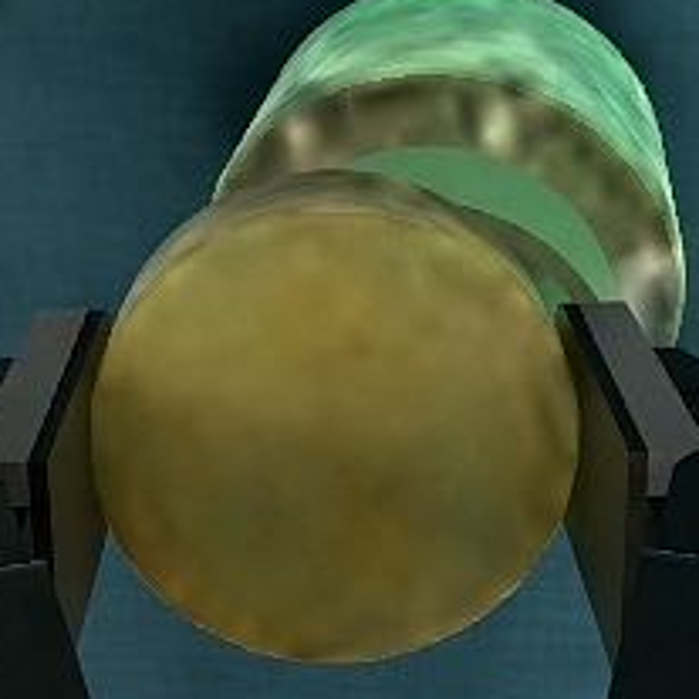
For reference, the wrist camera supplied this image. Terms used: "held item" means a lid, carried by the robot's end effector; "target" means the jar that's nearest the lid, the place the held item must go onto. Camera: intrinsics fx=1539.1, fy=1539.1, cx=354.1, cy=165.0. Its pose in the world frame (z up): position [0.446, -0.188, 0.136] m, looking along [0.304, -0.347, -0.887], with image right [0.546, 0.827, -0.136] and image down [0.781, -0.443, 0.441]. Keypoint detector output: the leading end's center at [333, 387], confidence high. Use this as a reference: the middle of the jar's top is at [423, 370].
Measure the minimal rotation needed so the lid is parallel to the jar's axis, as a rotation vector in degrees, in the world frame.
[15, 6, 0]
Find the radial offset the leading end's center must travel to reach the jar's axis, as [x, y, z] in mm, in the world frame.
[7.3, 5.5, 0.0]
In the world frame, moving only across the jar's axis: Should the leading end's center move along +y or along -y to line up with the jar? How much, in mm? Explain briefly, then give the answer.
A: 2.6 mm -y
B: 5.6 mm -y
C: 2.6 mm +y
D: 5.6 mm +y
Move right ≈ 9.0 mm, along [0.68, 0.73, 0.00]
Move to the far side ≈ 1.5 mm, along [0.73, -0.68, 0.00]
y: 9.0 × 0.73 + 1.5 × -0.68 = 5.6 mm
Answer: D
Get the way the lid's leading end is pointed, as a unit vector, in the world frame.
[0.10, -0.25, -0.96]
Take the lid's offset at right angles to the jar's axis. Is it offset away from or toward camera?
Toward
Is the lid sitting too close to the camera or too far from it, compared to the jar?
Too close
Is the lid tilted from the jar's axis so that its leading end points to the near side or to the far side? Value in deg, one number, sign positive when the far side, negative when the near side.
+14
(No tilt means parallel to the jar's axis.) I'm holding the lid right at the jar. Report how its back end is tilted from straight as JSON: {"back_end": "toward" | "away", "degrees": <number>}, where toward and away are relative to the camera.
{"back_end": "toward", "degrees": 14}
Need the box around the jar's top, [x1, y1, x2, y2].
[235, 199, 619, 524]
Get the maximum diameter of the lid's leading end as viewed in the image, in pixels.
451 px
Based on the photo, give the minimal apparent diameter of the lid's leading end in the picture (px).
421 px
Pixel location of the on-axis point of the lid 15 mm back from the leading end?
[334, 447]
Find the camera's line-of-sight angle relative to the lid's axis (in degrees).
22 degrees
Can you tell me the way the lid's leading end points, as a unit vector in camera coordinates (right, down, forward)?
[-0.02, -0.24, 0.97]
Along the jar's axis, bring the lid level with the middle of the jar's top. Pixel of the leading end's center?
[345, 341]
